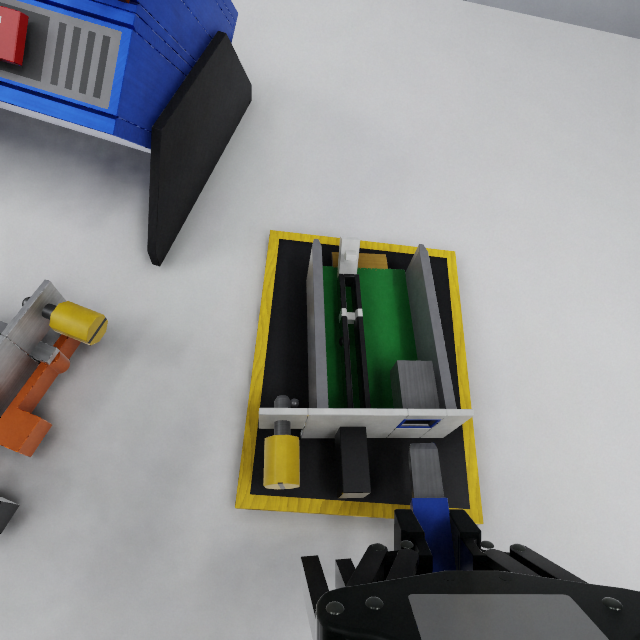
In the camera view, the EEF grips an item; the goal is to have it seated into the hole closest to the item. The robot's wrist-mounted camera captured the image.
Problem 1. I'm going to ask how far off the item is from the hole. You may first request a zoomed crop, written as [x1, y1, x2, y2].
[340, 400, 540, 600]
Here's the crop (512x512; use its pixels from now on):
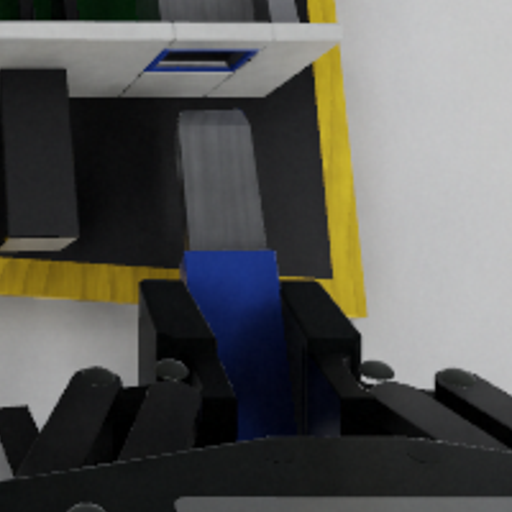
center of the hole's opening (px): (200, 61)
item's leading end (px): (209, 116)
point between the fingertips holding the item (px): (228, 334)
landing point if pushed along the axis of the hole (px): (201, 61)

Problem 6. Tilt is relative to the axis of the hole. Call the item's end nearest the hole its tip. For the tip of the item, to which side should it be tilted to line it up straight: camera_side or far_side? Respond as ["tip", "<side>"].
["tip", "camera_side"]

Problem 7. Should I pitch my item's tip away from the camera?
No.

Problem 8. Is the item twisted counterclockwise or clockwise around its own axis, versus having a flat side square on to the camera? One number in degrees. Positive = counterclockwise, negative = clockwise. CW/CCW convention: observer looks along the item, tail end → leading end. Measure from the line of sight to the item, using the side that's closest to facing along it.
-6

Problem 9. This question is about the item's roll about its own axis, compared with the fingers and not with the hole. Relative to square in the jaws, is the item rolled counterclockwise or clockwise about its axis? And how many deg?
counterclockwise, 6°

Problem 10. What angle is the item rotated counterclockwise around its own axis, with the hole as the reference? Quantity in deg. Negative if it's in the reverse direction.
13

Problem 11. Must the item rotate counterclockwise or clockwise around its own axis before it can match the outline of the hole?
clockwise

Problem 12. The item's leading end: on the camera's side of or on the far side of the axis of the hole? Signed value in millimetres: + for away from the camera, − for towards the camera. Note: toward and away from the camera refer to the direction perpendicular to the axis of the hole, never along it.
0.4
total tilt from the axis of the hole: 5°
